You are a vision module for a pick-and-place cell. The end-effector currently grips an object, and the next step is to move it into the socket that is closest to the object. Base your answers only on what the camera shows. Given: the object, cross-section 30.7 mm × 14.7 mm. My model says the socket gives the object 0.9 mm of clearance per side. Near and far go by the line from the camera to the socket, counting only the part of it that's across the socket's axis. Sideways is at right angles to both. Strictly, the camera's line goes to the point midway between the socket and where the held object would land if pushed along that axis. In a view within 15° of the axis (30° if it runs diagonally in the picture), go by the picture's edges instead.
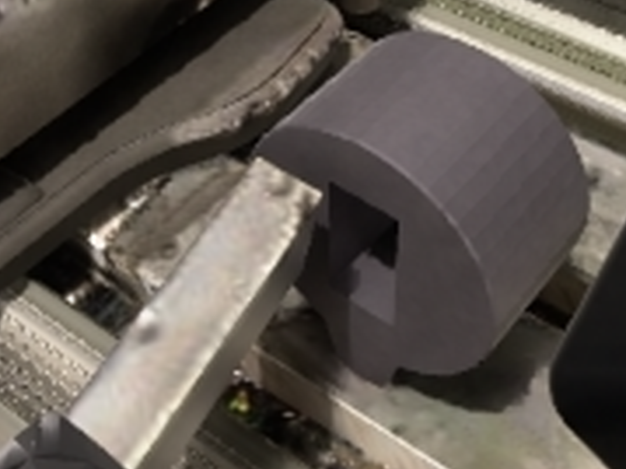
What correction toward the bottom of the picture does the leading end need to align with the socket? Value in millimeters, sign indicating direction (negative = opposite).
17

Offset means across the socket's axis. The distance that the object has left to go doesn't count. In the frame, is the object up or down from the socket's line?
It's up from the line in the frame.

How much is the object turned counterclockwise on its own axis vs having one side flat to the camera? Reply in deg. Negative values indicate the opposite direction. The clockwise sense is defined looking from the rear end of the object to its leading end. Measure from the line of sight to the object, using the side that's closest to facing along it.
11

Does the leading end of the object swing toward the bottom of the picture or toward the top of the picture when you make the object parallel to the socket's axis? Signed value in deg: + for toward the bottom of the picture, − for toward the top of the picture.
11

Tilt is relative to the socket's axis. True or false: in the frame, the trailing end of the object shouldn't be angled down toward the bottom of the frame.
True

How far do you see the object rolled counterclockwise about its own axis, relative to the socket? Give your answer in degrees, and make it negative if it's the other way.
-14

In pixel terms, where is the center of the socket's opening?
(361, 255)

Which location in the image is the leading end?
(281, 215)

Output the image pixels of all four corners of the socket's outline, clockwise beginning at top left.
(328, 180), (398, 220), (393, 326), (329, 286)

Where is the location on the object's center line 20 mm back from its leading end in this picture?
(226, 293)

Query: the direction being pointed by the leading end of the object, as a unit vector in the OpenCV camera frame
[0.49, -0.64, 0.59]

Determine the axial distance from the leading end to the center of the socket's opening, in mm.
7

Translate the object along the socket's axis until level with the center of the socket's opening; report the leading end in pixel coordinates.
(302, 195)
